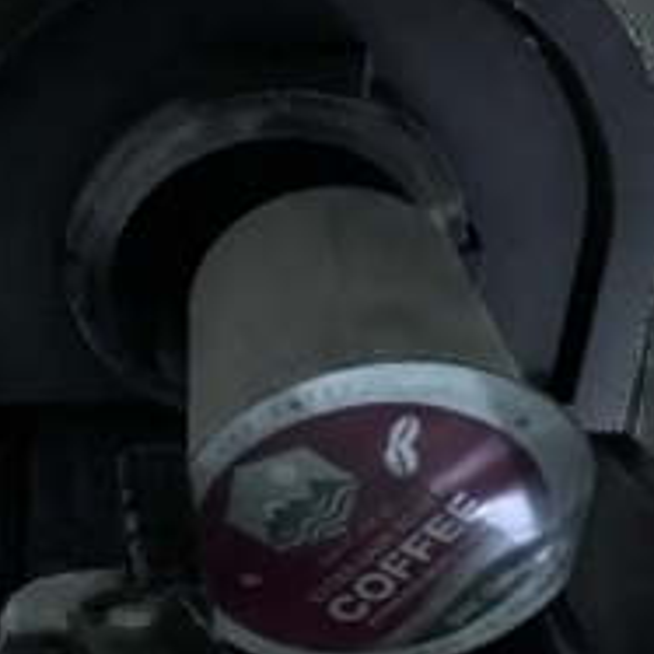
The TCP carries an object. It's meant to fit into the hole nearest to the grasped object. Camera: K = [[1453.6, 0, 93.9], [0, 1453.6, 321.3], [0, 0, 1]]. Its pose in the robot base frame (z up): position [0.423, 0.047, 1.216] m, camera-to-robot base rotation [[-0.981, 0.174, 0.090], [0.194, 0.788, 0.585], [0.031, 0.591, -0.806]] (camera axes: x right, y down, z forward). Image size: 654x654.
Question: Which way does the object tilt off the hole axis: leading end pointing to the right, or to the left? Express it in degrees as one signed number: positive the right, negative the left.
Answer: +1
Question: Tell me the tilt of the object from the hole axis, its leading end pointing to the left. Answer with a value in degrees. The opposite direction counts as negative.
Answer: -1
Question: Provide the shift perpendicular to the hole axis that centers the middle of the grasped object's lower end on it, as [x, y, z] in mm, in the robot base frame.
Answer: [6.8, 0.7, 0.0]
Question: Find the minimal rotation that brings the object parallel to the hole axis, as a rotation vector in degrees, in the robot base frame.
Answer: [1, -1, 0]
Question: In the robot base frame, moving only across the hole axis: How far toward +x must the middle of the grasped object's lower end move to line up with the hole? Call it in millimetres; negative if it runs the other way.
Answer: +7
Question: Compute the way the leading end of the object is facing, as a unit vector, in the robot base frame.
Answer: [-0.02, -0.02, -1.00]
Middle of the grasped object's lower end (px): (323, 298)
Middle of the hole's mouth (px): (269, 279)
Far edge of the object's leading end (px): (347, 396)
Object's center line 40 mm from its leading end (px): (373, 502)
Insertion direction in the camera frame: [-0.03, -0.59, 0.81]
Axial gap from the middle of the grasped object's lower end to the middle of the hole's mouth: 8 mm
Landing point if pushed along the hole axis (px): (315, 267)
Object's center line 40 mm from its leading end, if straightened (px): (378, 497)
